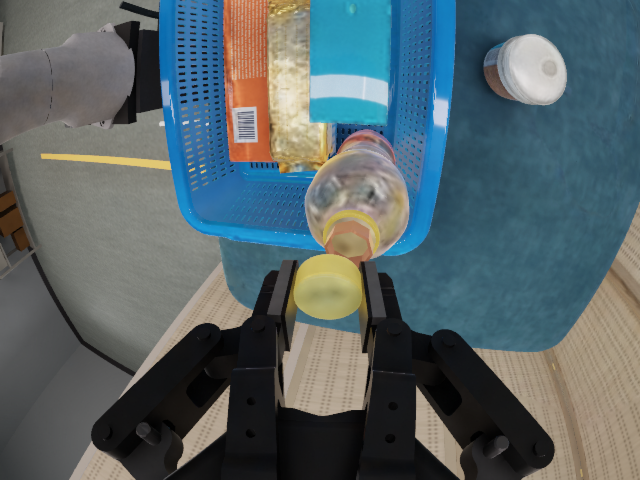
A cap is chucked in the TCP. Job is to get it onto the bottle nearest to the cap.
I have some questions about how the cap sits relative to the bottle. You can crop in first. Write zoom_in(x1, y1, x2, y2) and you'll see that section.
zoom_in(290, 200, 420, 330)
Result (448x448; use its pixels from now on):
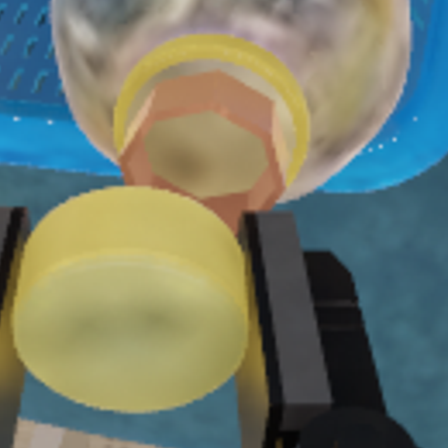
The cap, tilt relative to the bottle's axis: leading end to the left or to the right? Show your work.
Leading end at [134, 267]
10 mm back along its center line: [130, 322]
If it were straight, that would be at [120, 316]
The difference has a component of 11.6 px to the right
At about 8.03 px/mm, that's 11.6 / 8.03 = 1.4 mm
Its tail end leans asin(1.4 / 10) = 8° that way, so its leading end points to the left
So: Left
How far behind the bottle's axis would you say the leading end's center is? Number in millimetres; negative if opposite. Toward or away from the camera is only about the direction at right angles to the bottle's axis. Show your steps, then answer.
Leading end at [134, 267], bottle at [201, 175]
Gap along the axis ≈ 15.2 mm
Pushed straight on, it lands at [151, 203]
Its miss has a component of 39.0 px away from the viewer
Scale that way ≈ 5.78 px/mm
Offset = 39.0 / 5.78 = 6.7 mm
So: 6.7
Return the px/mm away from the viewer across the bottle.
5.9
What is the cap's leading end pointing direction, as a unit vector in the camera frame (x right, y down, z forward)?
[0.07, -0.59, 0.80]
